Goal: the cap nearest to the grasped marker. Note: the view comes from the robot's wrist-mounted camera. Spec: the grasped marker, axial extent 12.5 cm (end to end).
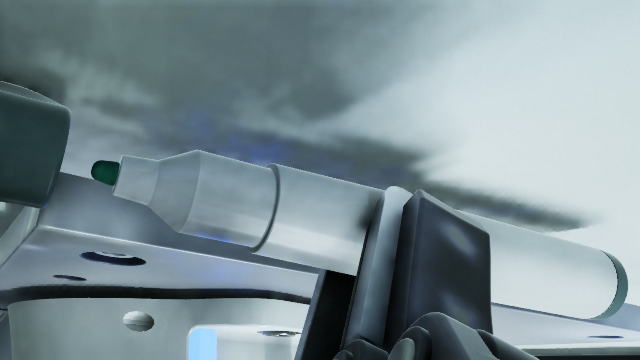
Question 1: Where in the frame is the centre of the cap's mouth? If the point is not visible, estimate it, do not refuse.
(56, 158)

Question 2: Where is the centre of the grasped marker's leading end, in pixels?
(91, 168)

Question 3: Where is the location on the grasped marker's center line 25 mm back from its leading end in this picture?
(234, 201)

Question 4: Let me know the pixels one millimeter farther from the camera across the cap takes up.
0.7

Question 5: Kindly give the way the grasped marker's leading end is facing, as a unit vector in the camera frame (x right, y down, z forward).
[-0.88, -0.23, -0.40]

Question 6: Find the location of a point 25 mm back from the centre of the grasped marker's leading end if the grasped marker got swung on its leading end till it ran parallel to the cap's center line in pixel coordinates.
(229, 199)

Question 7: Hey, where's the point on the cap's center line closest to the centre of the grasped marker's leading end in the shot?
(90, 165)

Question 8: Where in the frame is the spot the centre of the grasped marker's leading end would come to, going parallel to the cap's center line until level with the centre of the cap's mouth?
(57, 161)

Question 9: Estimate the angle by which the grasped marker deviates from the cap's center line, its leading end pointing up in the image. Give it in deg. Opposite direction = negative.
0.5

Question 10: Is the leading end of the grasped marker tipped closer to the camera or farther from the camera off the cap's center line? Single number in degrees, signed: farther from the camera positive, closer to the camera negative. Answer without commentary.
7.0

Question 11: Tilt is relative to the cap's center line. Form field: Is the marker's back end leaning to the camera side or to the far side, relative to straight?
The back end leans 7.0° to the camera side.
